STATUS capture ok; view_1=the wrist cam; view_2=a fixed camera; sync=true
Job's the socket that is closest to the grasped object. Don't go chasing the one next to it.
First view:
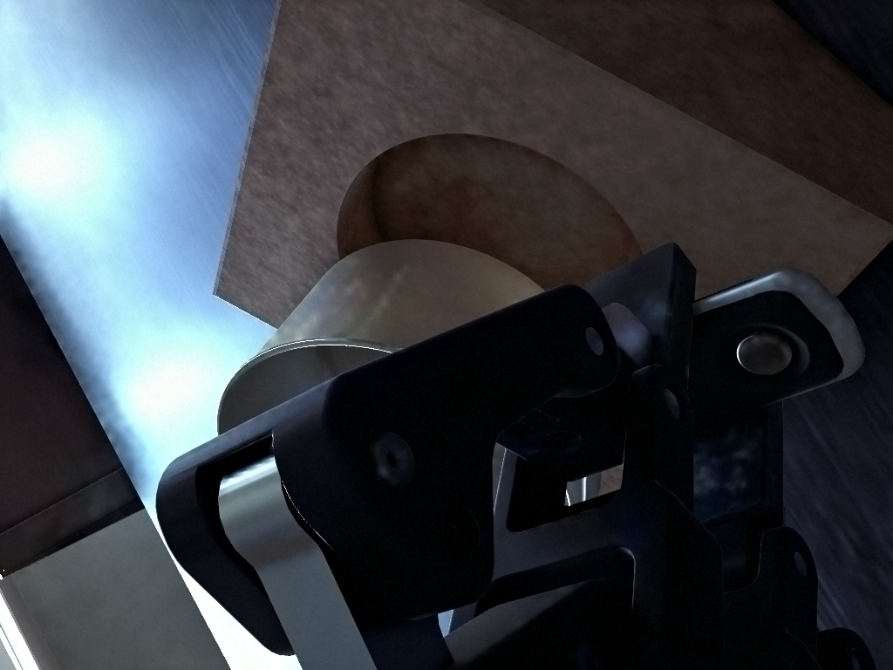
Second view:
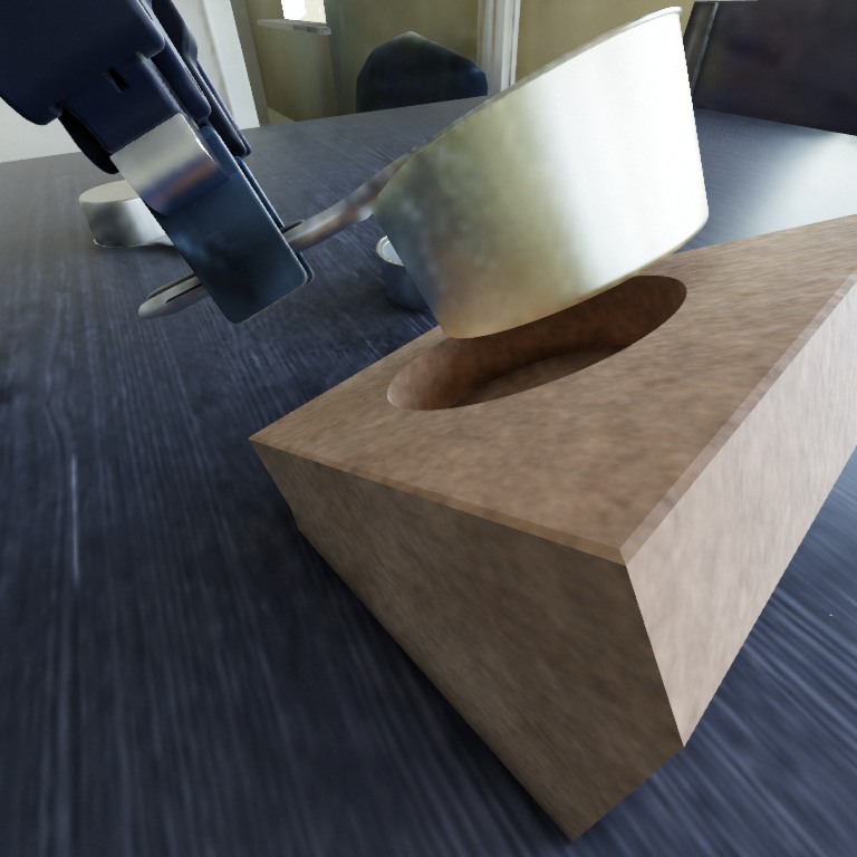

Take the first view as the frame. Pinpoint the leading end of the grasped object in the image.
(446, 359)
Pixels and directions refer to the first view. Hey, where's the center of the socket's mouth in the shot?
(487, 281)
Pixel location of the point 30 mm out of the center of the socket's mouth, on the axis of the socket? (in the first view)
(444, 359)
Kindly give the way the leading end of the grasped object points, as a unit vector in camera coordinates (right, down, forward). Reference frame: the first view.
[0.30, -0.63, 0.72]
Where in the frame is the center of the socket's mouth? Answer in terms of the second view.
(522, 336)
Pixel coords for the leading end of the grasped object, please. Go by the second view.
(563, 277)
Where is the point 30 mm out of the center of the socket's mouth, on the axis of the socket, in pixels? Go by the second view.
(485, 230)
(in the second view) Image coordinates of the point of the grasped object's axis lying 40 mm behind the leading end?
(511, 140)
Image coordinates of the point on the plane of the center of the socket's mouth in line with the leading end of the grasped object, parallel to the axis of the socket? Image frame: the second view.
(570, 302)
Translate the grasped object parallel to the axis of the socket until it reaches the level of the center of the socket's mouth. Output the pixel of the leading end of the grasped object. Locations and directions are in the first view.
(457, 340)
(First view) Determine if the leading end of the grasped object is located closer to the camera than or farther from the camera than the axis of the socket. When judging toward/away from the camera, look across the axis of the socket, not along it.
farther
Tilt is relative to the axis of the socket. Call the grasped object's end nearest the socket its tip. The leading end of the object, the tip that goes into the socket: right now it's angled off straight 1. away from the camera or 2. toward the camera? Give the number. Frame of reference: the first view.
1
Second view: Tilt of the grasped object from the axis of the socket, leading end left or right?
right
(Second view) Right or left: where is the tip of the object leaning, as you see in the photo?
right
